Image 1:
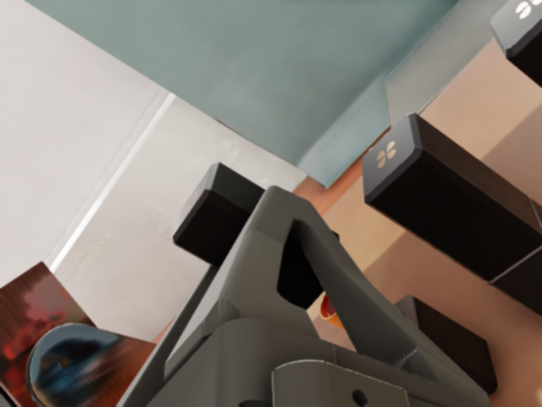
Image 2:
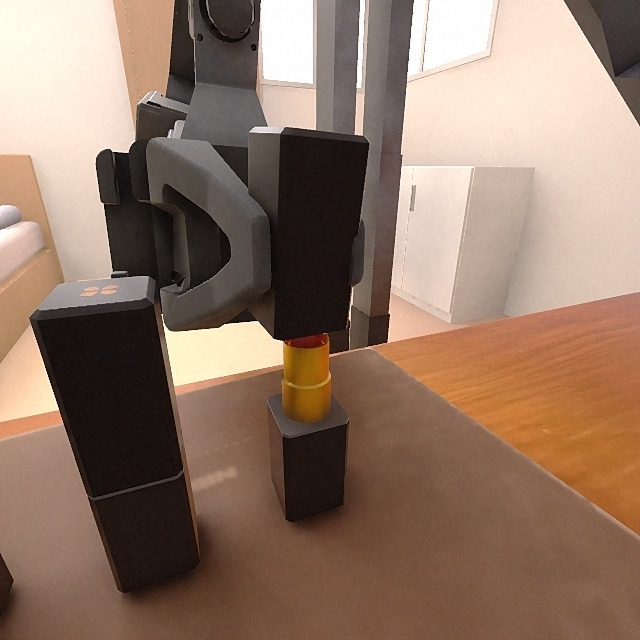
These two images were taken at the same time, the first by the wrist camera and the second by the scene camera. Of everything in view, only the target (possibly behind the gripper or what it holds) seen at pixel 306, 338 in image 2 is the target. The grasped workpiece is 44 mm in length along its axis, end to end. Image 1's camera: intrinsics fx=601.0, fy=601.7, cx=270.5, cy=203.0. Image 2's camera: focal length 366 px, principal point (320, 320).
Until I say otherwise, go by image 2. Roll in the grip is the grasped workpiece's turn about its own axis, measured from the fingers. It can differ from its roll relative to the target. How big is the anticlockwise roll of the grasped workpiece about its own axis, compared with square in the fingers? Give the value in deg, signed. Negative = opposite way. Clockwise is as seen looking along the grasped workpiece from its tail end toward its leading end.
8

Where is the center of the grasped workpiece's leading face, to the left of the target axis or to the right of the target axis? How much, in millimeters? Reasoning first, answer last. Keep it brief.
Leading end at (297, 317), target at (306, 338)
Gap along the axis ≈ 8.0 mm
Pushed straight on, it lands at (297, 344)
Its miss has a component of 8.5 px to the left
Scale that way ≈ 3.61 px/mm
Offset = 8.5 / 3.61 = 2.4 mm
So: Left, 2.4 mm

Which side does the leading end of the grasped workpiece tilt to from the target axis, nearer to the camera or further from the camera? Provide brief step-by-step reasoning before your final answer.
If it were straight, the grasped workpiece would be seen about 68° from end-on
It's seen about 65° from end-on
Its tail end leans 68 - 65 = 3° nearer to the camera, so its leading end points further from the camera
So: Further

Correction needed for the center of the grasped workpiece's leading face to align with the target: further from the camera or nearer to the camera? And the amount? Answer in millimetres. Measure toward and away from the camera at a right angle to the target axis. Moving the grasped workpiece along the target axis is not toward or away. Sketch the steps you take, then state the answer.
Image 2: leading end at (297, 317), target at (306, 338)
Image 1: leading end at (319, 273), target at (333, 299)
Let g be the gap along the axis, d the offset away from image 2's camera, and s the offset to the right in image 2
s ≈ -2.4 mm
In image 2 it looks 5.5 mm out along the axis: 0.9 g + 0.43 d + 0.01 s = 5.5
In image 1 it looks -4.5 mm across the axis (down is positive): 0.85 d + 0.53 s = -4.5
Solving: g = 8.0 mm, d = -3.8 mm
So: Further, 3.8 mm

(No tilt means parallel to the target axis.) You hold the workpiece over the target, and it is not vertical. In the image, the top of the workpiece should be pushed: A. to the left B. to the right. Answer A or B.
A

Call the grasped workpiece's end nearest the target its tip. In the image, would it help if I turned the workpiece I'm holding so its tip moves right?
Yes

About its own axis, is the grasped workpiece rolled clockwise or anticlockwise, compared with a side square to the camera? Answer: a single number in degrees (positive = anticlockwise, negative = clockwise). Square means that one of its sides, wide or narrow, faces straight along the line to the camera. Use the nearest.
28
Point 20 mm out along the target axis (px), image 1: (279, 268)
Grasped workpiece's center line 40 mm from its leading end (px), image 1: (204, 206)
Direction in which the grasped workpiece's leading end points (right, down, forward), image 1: [0.83, 0.50, 0.23]
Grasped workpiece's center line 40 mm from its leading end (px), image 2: (307, 151)
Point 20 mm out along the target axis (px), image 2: (305, 269)
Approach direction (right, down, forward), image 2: [-0.01, 0.92, 0.39]
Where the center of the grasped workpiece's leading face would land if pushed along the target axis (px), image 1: (340, 286)
